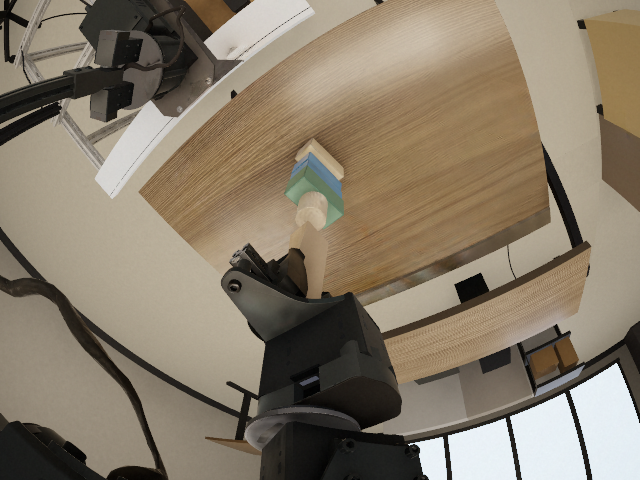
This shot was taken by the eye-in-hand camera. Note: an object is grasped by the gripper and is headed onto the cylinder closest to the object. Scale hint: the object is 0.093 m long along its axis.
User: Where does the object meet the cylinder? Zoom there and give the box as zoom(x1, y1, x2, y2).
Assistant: zoom(230, 160, 380, 310)
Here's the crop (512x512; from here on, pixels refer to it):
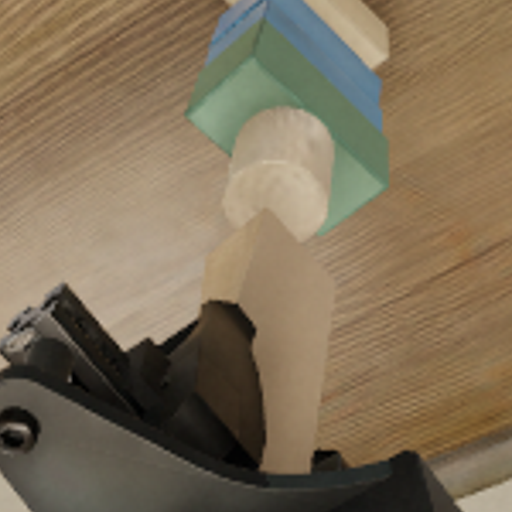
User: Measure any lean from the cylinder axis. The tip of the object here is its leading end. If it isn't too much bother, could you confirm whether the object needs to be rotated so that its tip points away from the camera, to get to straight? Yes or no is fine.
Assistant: No
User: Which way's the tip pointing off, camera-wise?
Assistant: Away from the camera.
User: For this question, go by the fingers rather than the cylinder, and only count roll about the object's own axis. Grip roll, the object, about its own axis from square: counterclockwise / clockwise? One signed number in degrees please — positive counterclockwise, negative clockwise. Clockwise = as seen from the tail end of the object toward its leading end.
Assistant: 6
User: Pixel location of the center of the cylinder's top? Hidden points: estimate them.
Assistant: (275, 206)
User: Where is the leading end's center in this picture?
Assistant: (274, 266)
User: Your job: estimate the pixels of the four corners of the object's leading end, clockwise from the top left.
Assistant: (210, 249), (267, 205), (337, 283), (281, 324)
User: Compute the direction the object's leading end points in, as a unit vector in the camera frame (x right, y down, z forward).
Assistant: [0.02, -0.43, 0.90]
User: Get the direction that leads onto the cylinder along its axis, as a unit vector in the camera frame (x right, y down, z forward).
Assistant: [0.06, -0.62, 0.79]
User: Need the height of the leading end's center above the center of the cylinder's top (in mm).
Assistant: 26.8 mm
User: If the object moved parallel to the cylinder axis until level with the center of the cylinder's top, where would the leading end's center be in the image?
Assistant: (282, 206)
